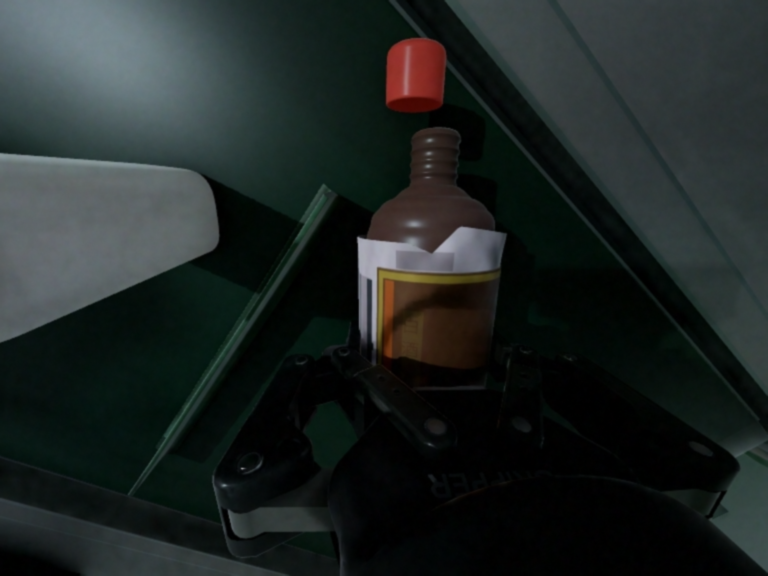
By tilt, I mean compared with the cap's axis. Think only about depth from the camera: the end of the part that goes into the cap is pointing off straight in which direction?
Away from the camera

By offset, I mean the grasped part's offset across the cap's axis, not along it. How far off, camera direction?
4.2 mm too close to the camera.

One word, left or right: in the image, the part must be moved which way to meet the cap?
left

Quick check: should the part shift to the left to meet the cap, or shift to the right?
It should shift to the left.
